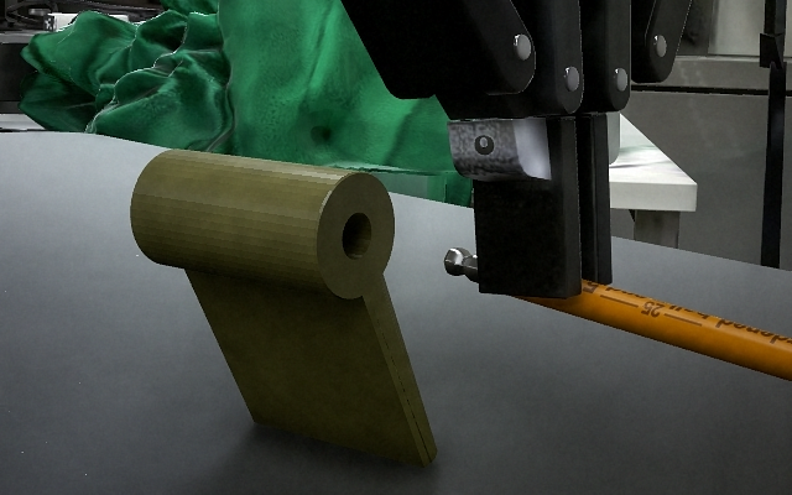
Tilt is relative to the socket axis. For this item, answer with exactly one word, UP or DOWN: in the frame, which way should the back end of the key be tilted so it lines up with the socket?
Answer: UP
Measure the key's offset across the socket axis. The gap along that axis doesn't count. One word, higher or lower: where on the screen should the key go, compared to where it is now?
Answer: higher
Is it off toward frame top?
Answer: No
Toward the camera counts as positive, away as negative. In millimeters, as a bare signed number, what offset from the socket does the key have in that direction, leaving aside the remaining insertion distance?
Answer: -2.8
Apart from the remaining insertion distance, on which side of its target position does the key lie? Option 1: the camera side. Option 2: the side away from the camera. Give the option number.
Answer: 2
